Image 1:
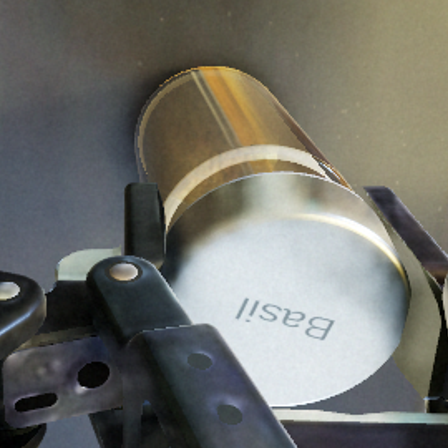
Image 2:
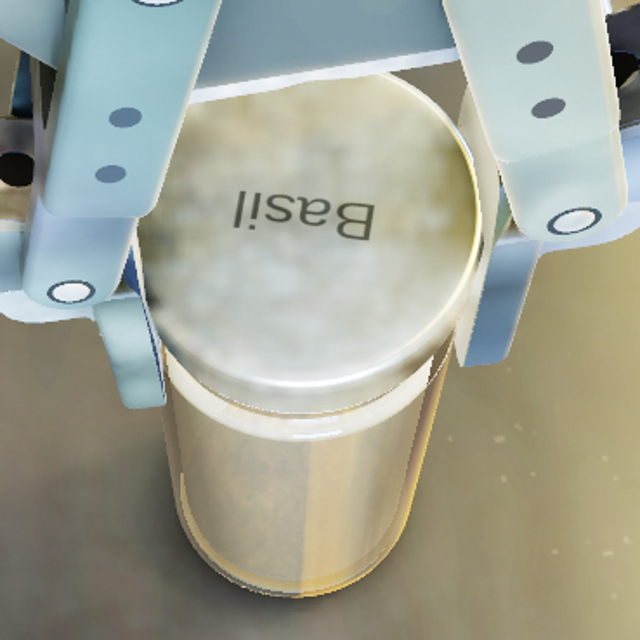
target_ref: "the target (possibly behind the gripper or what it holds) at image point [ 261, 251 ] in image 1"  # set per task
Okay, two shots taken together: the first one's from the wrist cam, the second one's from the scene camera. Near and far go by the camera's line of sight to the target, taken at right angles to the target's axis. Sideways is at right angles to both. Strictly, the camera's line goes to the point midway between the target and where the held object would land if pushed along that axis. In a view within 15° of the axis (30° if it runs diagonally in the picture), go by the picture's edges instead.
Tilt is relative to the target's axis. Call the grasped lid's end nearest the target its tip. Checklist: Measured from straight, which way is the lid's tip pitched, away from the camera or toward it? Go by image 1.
The tip is pitched 8° toward the camera.
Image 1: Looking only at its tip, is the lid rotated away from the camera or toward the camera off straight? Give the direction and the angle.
Toward the camera, 8°
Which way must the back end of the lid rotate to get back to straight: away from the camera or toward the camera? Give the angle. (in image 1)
Toward the camera, 8°
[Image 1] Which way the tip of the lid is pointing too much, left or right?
It points too much to the right.
